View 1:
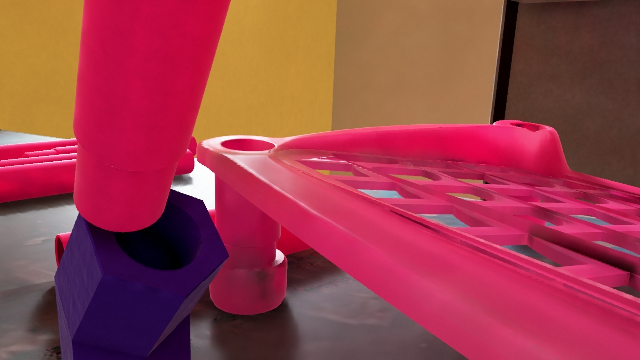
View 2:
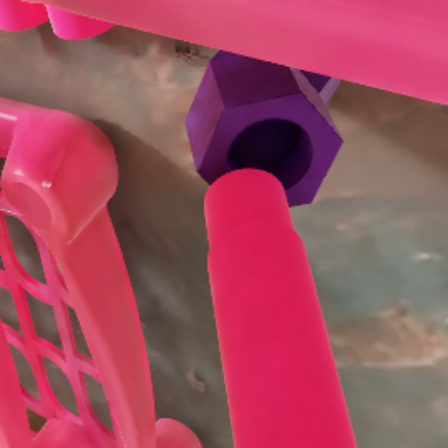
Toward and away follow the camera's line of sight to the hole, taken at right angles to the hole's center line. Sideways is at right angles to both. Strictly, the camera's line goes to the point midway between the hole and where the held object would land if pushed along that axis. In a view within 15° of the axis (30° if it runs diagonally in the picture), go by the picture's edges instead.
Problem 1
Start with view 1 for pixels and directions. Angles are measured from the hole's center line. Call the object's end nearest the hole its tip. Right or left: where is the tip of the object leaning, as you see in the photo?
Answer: right
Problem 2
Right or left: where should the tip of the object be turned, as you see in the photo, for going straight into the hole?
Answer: left
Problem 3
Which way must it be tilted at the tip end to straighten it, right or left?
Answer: left
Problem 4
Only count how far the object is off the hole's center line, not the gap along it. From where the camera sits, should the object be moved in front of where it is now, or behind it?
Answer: in front
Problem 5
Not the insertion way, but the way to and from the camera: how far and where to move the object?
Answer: 2 mm closer to the camera
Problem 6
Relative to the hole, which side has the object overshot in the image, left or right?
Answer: Left
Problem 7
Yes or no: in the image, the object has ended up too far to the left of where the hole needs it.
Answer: Yes
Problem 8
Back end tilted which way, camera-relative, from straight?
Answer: Toward the camera.
